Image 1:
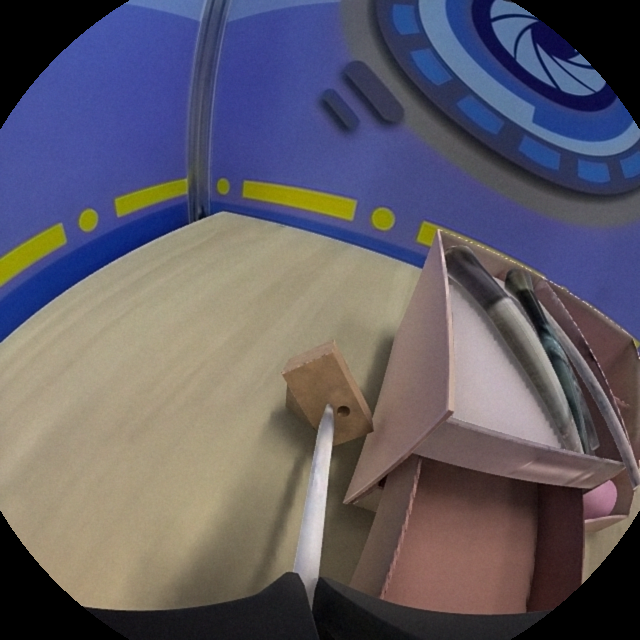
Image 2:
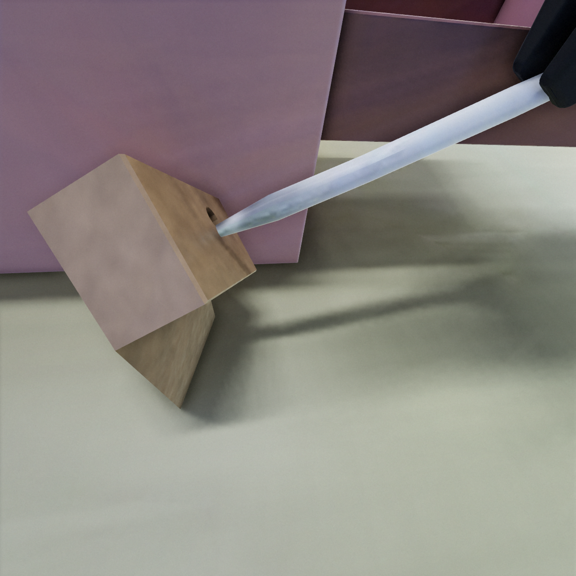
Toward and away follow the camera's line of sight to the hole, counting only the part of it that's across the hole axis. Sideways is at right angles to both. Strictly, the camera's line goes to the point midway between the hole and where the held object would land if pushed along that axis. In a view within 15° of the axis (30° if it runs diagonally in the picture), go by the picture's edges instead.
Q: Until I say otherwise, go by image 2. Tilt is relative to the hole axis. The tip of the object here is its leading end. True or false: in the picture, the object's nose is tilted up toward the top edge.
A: True

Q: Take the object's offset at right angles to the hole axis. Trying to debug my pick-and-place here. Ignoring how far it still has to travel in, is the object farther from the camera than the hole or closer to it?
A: Closer

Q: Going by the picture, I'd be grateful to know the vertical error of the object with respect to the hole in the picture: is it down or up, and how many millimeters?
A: Down, 3.4 mm

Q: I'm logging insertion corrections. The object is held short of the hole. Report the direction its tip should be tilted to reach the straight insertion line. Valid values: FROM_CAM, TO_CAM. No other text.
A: FROM_CAM
